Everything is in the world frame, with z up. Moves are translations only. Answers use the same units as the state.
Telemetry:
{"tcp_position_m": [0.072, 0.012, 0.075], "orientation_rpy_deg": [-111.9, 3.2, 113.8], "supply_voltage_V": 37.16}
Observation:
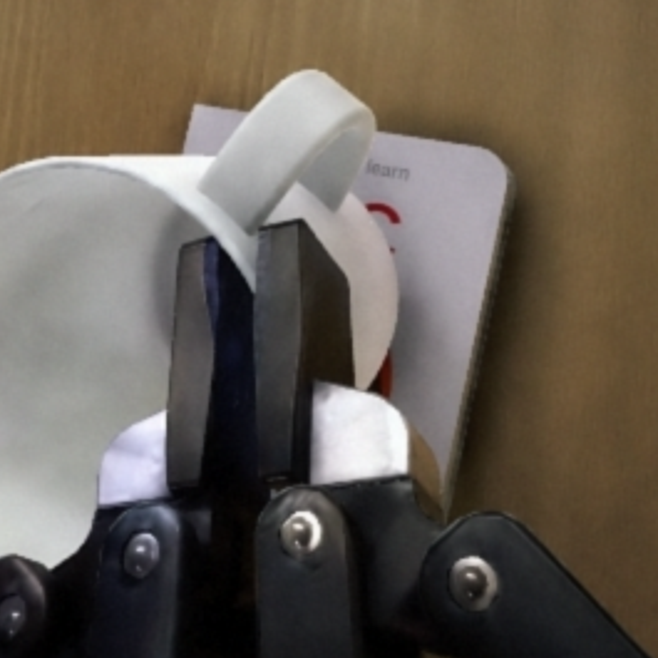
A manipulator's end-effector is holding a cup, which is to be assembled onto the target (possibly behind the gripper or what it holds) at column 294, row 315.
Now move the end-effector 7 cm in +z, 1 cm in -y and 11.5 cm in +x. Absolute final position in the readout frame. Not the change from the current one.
[0.187, 0.002, 0.145]
